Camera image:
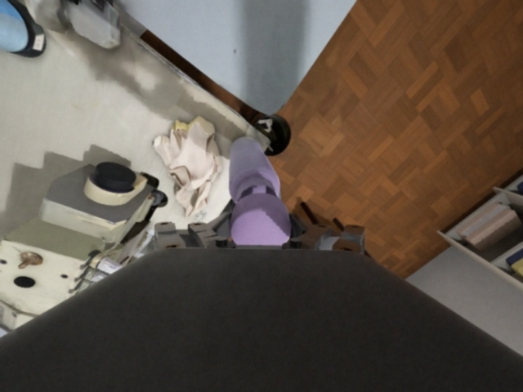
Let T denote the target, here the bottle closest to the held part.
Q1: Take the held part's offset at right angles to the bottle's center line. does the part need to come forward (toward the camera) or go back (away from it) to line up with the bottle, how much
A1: back, 2.8 mm

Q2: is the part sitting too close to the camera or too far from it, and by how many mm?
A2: too close to the camera, 2.8 mm

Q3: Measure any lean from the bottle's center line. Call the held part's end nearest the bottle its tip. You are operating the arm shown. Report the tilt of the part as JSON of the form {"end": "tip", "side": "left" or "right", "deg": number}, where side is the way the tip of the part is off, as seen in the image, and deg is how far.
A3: {"end": "tip", "side": "right", "deg": 9}

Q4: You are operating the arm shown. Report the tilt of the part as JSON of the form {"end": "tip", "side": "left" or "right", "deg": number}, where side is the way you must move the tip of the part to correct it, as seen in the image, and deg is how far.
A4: {"end": "tip", "side": "left", "deg": 9}

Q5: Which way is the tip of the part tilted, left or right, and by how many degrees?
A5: Right, 9 degrees
